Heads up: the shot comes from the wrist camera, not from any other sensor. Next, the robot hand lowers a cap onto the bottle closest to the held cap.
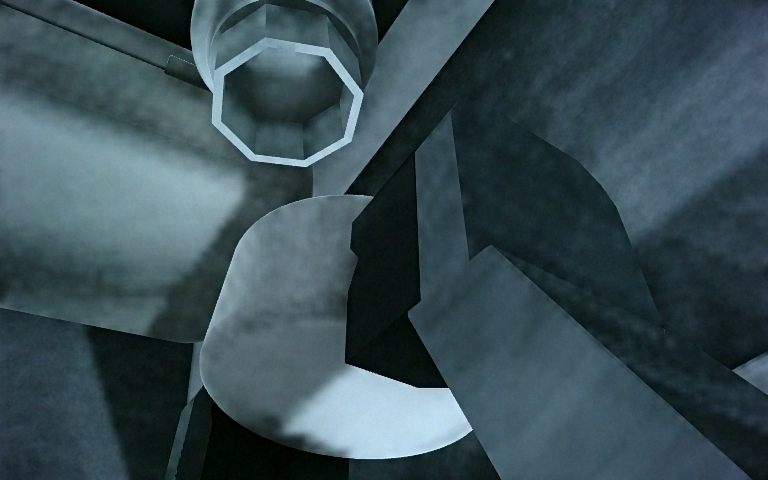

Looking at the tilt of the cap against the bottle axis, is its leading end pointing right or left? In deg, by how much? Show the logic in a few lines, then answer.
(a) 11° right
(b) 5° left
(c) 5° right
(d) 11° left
Leading end at [359, 288]
10 mm back along its center line: [349, 362]
If it were straight, that would be at [368, 363]
The difference has a component of 18.4 px left
At about 9.55 px/mm, that's 18.4 / 9.55 = 1.9 mm
Its tail end leans asin(1.9 / 10) = 11° that way, so its leading end points right
Answer: a

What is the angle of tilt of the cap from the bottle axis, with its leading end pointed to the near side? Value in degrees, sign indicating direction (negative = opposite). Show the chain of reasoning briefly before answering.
If it were straight, the cap would be seen about 52° from end-on
It's seen about 51° from end-on
Its tail end leans 52 - 51 = 1° to the near side, so its leading end points to the far side
Answer: -1

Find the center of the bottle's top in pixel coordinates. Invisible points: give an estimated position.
[287, 108]

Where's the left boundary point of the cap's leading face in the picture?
[234, 278]

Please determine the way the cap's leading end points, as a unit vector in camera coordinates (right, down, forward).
[0.07, -0.72, 0.70]

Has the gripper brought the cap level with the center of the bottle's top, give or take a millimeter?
no

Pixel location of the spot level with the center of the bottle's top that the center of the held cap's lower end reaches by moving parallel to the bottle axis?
[338, 107]

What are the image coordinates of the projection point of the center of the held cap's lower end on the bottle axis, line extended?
[289, 292]
